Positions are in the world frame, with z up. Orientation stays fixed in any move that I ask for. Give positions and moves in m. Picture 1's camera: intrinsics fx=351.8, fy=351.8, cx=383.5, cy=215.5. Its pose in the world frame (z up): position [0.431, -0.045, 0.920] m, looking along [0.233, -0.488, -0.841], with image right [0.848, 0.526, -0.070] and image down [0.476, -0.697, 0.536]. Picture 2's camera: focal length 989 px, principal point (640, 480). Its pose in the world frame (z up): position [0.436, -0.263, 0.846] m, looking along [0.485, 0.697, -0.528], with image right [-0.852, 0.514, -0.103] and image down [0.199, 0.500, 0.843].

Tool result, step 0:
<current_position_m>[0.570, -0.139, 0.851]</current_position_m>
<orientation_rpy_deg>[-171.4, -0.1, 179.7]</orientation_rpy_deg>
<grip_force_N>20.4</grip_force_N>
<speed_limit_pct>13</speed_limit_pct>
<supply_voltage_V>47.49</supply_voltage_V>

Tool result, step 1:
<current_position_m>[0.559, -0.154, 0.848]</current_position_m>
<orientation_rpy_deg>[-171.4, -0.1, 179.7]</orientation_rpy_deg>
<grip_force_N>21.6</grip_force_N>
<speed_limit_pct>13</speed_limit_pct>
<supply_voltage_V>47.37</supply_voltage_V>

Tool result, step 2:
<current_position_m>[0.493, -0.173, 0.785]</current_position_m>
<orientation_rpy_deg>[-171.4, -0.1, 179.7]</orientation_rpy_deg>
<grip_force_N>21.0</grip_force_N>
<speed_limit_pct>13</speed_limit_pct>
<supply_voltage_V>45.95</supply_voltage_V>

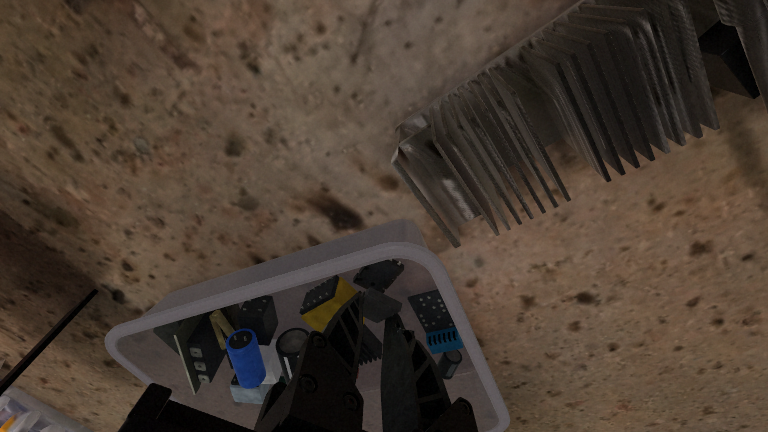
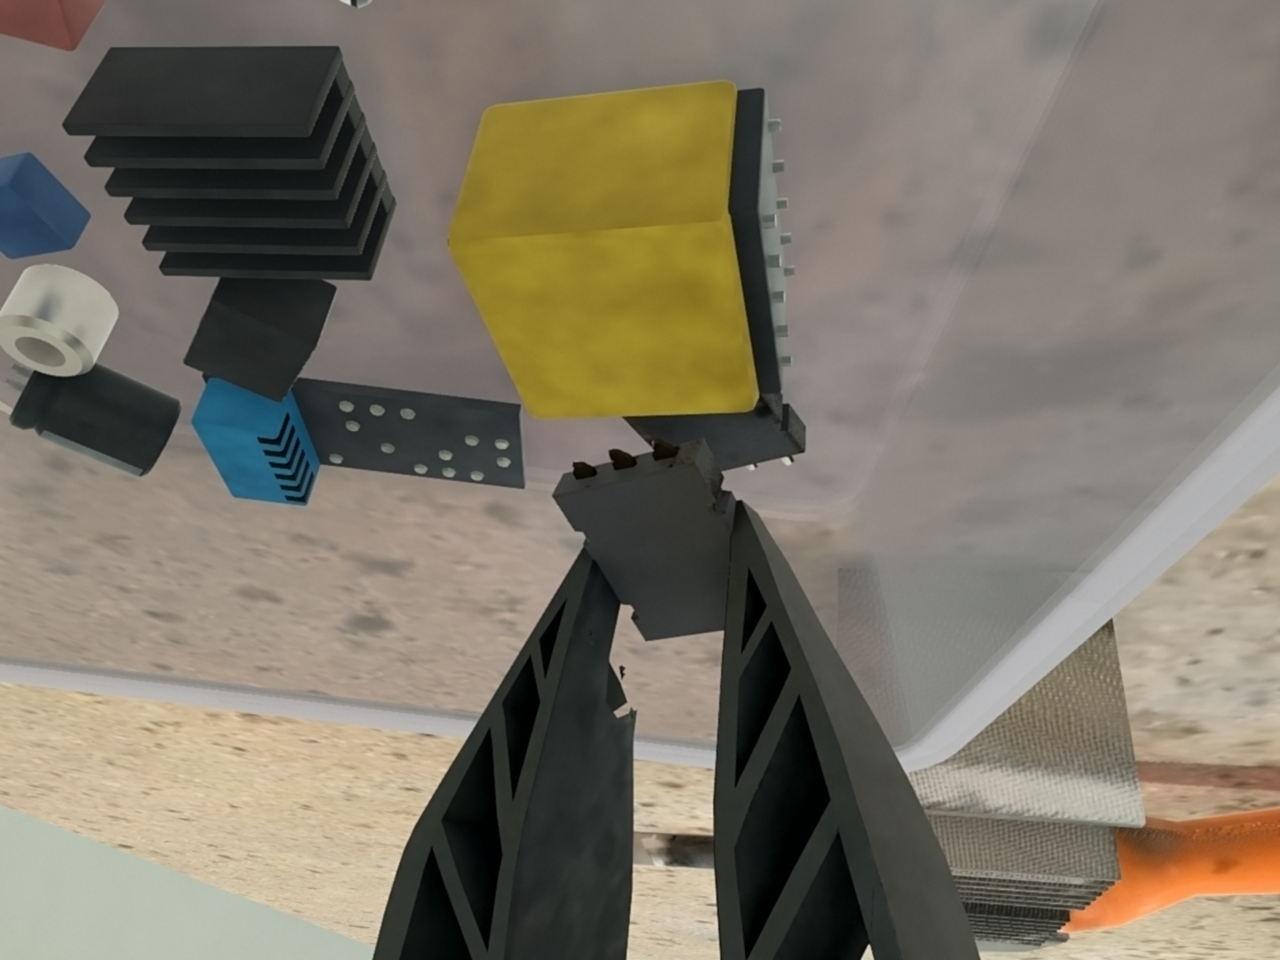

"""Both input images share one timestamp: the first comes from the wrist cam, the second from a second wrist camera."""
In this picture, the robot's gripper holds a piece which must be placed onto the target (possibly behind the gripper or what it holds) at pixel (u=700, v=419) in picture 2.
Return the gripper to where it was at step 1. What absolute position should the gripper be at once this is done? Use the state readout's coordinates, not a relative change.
[0.559, -0.154, 0.848]

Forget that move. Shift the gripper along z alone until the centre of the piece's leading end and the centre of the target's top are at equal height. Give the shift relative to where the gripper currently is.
[0.000, 0.000, -0.018]
